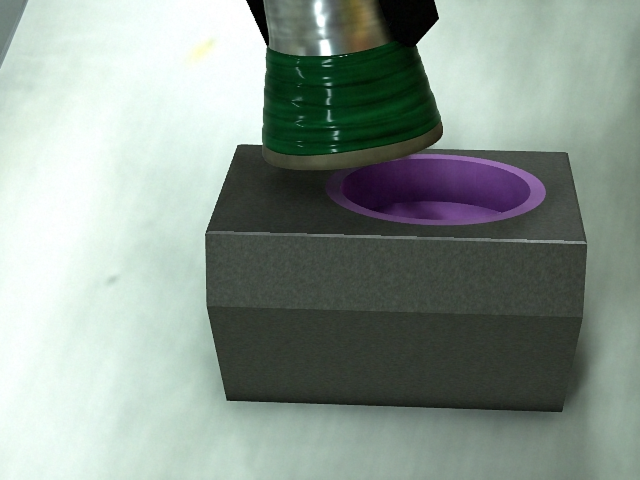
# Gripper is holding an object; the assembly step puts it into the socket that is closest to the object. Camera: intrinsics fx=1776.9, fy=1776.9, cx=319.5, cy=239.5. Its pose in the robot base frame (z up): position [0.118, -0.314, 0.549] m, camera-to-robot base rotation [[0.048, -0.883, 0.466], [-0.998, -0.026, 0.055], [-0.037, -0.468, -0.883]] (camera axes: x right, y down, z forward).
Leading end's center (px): (353, 144)
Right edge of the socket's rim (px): (530, 189)
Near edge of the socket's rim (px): (436, 219)
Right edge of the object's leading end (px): (444, 133)
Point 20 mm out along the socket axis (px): (437, 126)
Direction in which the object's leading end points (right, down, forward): [0.14, 0.94, 0.30]
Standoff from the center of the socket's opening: 12.5 mm
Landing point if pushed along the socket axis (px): (352, 181)
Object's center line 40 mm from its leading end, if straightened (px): (354, 20)
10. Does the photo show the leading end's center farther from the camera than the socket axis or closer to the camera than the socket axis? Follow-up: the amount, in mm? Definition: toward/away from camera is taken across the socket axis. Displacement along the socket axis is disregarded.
Farther, 4.4 mm
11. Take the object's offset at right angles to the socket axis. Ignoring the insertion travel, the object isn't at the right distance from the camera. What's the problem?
It's too far from the camera.
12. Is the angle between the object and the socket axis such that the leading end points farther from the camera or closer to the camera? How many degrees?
Closer, 2°
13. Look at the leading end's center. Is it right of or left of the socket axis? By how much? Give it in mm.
Left, 26.2 mm
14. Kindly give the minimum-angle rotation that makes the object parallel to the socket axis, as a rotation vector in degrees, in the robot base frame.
[6, -2, -5]
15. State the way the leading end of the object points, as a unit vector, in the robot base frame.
[-0.69, -0.14, -0.71]
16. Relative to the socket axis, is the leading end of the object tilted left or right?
Right
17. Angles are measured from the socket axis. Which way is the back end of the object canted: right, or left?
It's canted left.
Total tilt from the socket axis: 9°
